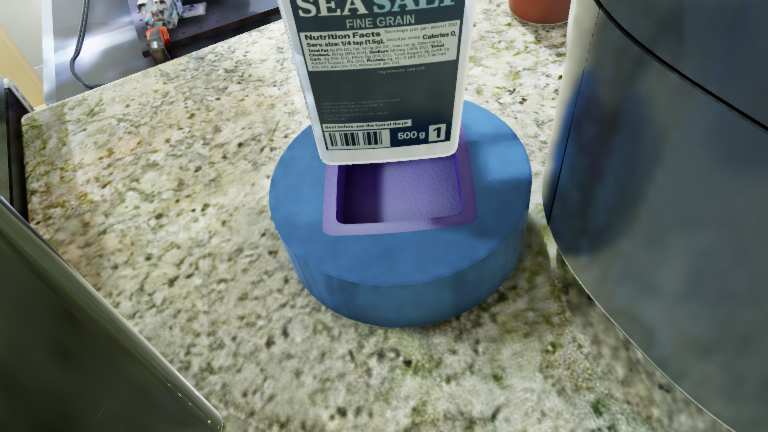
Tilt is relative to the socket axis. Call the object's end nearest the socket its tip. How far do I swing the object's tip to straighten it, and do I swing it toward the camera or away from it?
13°, toward the camera

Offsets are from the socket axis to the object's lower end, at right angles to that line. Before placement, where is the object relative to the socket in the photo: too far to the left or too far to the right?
It's too far to the left.

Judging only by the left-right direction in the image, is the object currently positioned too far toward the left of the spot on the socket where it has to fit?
Yes

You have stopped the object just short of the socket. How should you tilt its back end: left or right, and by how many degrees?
Left, 3°

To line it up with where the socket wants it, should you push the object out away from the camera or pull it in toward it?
Pull in

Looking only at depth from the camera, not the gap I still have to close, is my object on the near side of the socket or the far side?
It's on the far side.

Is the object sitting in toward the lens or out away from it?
out

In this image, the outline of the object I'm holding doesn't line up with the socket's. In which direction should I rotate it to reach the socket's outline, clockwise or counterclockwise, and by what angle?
Clockwise, 2°.
